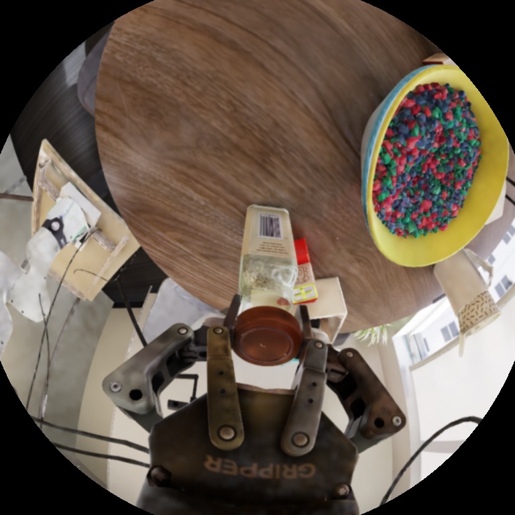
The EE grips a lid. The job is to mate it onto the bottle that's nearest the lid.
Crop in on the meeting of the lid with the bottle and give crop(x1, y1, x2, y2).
crop(210, 260, 310, 360)
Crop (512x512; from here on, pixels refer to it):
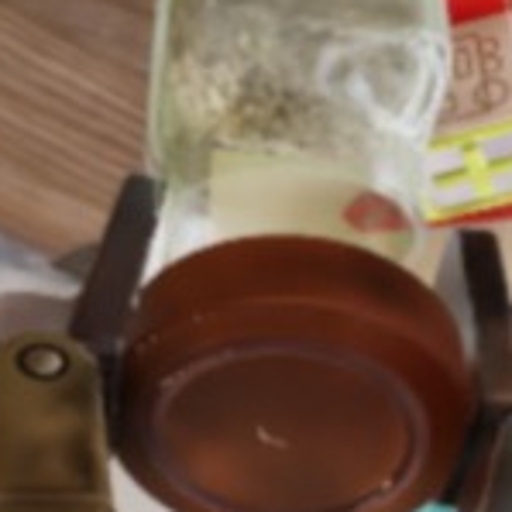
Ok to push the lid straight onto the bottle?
Not yet. Swing the lid's tail end 3 deg to the right and 24 deg further from the camera, pivoting on its leading end. Then slide it straight on.
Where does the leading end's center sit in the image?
(290, 372)
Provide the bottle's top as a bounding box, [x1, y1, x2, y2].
[150, 166, 427, 303]
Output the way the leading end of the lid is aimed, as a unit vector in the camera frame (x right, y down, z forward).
[0.08, -0.37, 0.93]
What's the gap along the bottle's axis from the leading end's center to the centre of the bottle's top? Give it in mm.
19.2 mm
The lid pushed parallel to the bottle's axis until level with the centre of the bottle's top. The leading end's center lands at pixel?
(290, 244)
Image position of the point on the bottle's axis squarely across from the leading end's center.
(288, 370)
